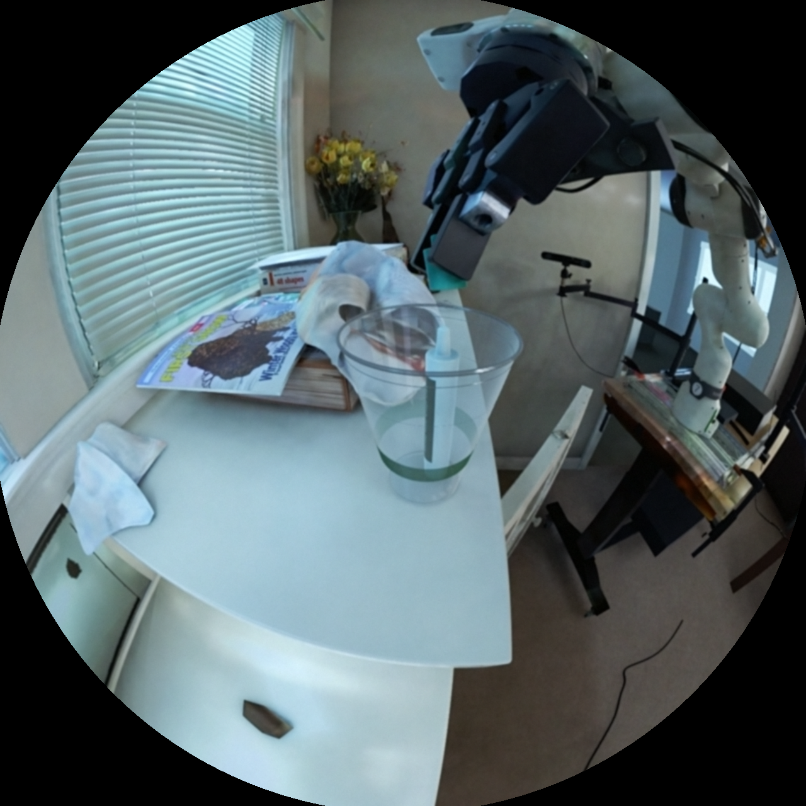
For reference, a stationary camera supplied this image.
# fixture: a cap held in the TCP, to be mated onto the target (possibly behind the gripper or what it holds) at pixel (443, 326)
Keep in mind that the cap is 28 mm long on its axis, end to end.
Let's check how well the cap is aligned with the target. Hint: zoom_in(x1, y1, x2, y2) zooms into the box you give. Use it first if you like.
zoom_in(400, 260, 500, 360)
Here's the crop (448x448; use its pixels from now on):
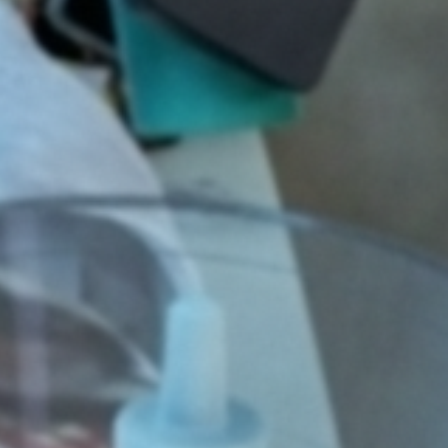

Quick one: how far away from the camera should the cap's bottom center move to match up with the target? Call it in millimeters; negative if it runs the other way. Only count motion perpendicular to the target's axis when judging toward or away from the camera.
-3

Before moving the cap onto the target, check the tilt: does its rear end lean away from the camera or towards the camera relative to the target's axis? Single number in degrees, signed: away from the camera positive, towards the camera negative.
10

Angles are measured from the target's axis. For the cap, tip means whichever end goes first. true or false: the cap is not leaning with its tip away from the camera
true

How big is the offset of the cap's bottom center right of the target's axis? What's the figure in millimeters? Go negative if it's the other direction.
2

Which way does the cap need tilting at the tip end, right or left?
Left

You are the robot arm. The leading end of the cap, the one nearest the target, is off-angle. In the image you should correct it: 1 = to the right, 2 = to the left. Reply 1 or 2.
2
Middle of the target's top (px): (197, 297)
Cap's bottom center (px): (218, 129)
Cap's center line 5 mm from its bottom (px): (212, 85)
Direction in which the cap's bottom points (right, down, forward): [0.14, 0.90, 0.41]
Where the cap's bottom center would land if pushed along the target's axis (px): (210, 288)
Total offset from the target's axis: 4 mm
